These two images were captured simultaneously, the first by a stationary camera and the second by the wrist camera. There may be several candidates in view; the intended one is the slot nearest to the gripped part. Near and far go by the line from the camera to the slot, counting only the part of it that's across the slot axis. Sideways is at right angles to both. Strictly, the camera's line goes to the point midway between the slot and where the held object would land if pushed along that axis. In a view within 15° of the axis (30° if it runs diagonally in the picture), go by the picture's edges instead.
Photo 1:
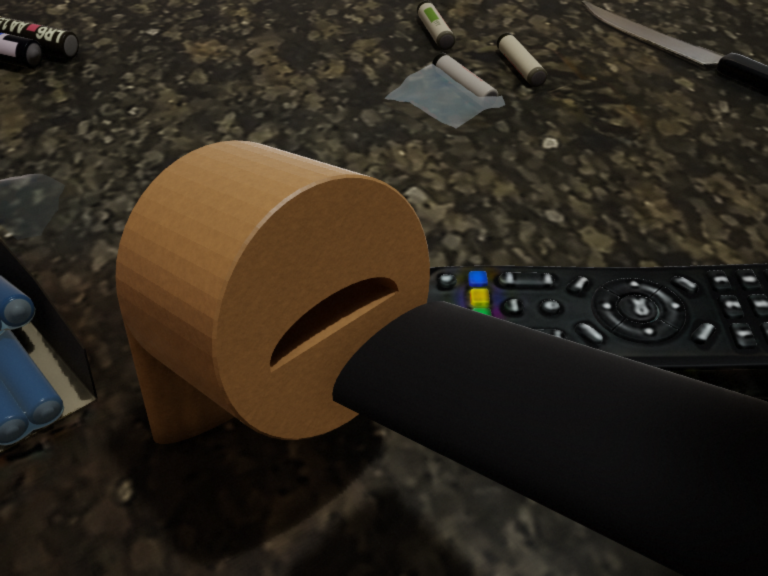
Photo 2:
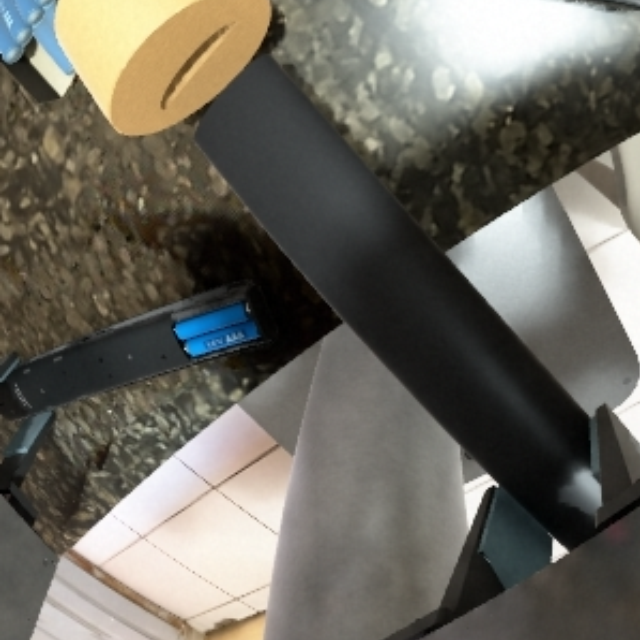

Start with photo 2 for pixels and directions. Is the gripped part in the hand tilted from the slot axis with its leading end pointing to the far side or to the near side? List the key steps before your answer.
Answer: If it were straight, the gripped part would be seen about 65° from end-on
It's seen about 60° from end-on
Its rear end leans 65 - 60 = 5° to the near side, so its leading end points to the far side
So: Far side

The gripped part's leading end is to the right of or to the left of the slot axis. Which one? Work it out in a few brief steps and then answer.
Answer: Leading end at (224, 97), slot at (192, 64)
Gap along the axis ≈ 17.9 mm
Pushed straight in, it lands at (196, 61)
Its miss has a component of 5.2 px right
Scale that way ≈ 3.13 px/mm
Offset = 5.2 / 3.13 = 1.7 mm
So: Right
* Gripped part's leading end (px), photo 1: (393, 338)
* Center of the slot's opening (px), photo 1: (335, 312)
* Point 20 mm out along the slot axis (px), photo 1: (394, 342)
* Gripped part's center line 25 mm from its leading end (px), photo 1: (483, 371)
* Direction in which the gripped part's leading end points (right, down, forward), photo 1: [-0.70, -0.21, 0.69]
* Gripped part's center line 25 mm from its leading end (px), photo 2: (266, 149)
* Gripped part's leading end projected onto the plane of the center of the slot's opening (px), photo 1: (340, 311)

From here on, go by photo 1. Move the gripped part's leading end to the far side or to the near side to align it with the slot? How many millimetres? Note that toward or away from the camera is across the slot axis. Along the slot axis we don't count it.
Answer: 1.5 mm to the near side

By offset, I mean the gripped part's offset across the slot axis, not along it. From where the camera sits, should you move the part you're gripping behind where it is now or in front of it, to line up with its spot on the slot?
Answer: In front
